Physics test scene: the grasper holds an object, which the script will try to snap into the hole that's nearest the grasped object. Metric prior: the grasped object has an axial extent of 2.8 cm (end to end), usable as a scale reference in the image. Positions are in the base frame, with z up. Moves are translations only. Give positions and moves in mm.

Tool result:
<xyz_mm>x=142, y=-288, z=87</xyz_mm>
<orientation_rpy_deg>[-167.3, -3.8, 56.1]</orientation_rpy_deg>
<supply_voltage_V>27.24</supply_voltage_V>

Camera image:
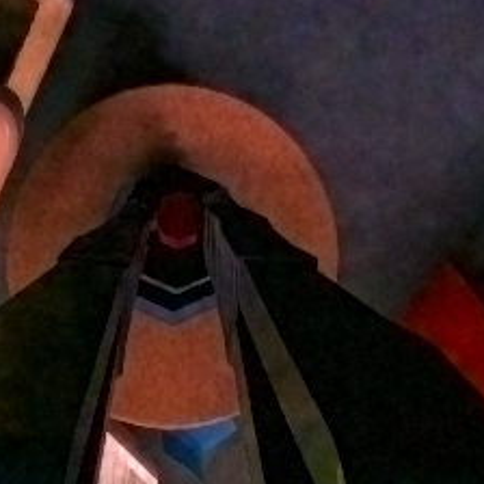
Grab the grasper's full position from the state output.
x=142, y=-288, z=87
